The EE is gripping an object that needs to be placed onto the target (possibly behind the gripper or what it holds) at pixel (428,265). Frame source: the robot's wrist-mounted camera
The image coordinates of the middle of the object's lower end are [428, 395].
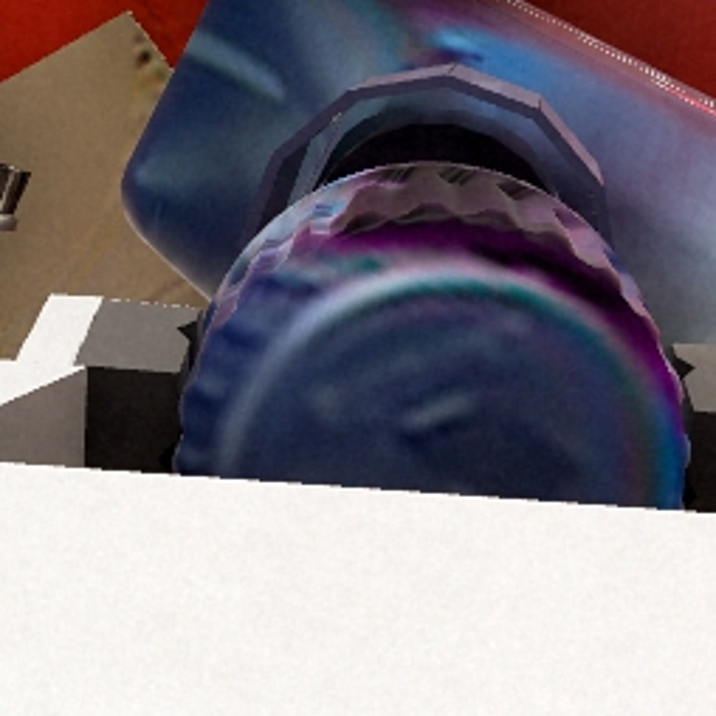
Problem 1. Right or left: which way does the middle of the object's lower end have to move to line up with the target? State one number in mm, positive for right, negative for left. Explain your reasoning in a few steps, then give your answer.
Leading end at [428, 395], target at [428, 265]
Gap along the axis ≈ 13.5 mm
Pushed straight on, it lands at [436, 364]
Its miss has a component of 7.9 px right
Scale that way ≈ 8.95 px/mm
Offset = 7.9 / 8.95 = 0.9 mm
Answer: -0.9
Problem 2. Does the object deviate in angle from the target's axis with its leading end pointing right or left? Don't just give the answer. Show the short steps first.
Leading end at [428, 395]
20 mm back along its center line: [433, 448]
If it were straight, that would be at [413, 451]
The difference has a component of 20.0 px right
At about 10.92 px/mm, that's 20.0 / 10.92 = 1.8 mm
Its rear end leans asin(1.8 / 20) = 5° that way, so its leading end points left
Answer: left
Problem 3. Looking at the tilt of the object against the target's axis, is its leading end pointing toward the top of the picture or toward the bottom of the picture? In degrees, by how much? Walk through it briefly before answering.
Leading end at [428, 395]
20 mm back along its center line: [433, 448]
If it were straight, that would be at [413, 451]
The difference has a component of 3.1 px toward the top of the picture
At about 10.74 px/mm, that's 3.1 / 10.74 = 0.3 mm
Its rear end leans asin(0.3 / 20) = 1° that way, so its leading end points toward the bottom of the picture
Answer: down, 1°
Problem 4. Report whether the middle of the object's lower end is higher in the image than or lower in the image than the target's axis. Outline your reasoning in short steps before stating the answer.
Leading end at [428, 395], target at [428, 265]
Gap along the axis ≈ 13.5 mm
Pushed straight on, it lands at [436, 364]
Its miss has a component of 99.3 px toward the bottom of the picture
Scale that way ≈ 8.85 px/mm
Offset = 99.3 / 8.85 = 11.2 mm
Answer: lower
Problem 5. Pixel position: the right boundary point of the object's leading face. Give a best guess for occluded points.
[660, 392]
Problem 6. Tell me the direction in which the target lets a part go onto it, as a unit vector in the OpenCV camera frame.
[0.03, -0.07, 1.00]
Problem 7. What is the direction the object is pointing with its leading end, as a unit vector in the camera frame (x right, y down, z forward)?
[-0.06, -0.06, 1.00]
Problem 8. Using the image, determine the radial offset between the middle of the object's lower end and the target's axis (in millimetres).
11.3 mm
